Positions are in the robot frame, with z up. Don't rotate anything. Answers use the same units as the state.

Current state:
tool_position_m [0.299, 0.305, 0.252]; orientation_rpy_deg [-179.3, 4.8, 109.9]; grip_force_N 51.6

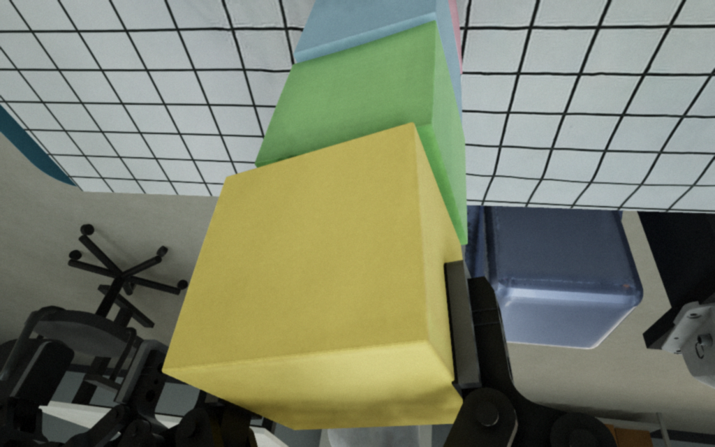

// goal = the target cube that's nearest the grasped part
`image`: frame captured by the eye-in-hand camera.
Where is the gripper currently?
[0.299, 0.305, 0.252]
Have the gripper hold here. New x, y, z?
[0.299, 0.305, 0.252]
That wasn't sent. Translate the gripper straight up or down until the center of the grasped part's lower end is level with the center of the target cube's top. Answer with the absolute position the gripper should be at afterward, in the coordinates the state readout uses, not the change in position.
[0.299, 0.305, 0.244]
